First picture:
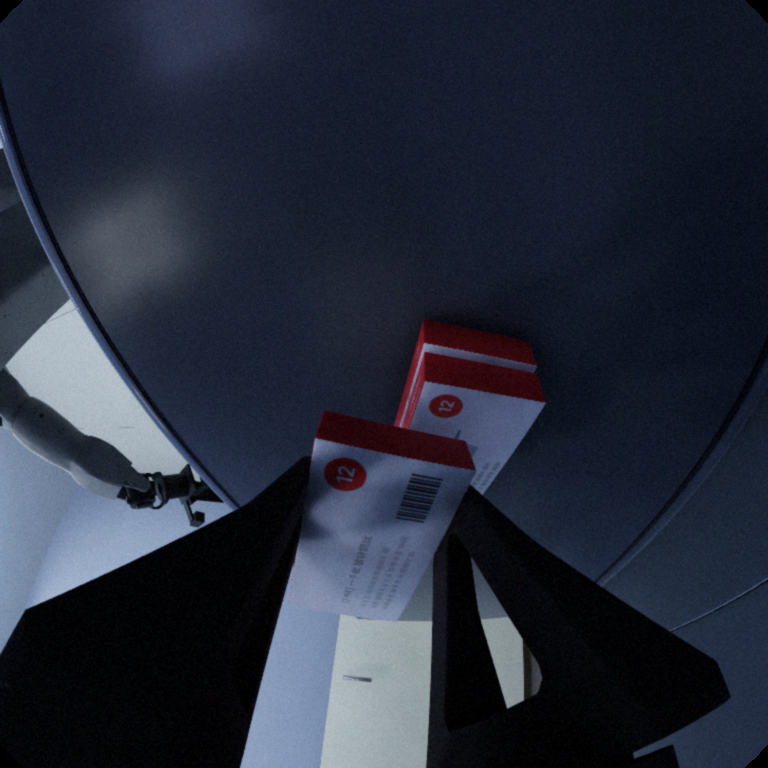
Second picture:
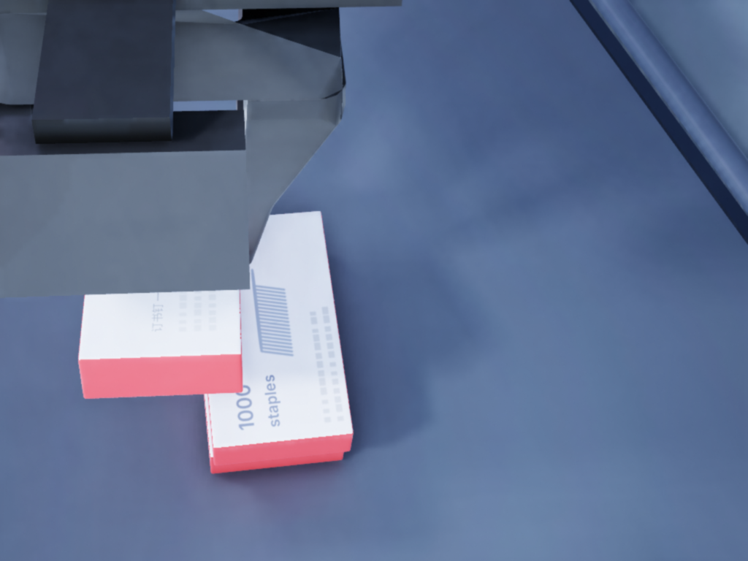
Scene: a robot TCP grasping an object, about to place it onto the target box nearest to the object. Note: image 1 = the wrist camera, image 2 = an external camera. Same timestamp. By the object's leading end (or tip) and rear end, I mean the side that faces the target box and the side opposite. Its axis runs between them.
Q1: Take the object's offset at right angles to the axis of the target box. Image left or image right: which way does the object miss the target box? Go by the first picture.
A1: Image left

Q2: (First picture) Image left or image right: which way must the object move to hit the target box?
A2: Image right

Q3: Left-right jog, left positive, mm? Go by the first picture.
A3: -26.0 mm

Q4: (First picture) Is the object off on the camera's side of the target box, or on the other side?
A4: the camera's side

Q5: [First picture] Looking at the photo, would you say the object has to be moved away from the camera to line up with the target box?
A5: Yes

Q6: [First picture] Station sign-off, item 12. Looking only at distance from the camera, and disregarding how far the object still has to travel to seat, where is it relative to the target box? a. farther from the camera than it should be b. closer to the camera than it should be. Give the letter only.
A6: b

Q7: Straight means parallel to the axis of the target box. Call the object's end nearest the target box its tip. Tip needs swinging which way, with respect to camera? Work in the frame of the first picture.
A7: Toward the camera.

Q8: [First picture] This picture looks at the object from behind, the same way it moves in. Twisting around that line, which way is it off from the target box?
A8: Clockwise.

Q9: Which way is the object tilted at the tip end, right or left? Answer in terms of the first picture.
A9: Left

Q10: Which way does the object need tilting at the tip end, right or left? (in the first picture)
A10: Right

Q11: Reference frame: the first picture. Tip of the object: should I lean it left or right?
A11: Right.
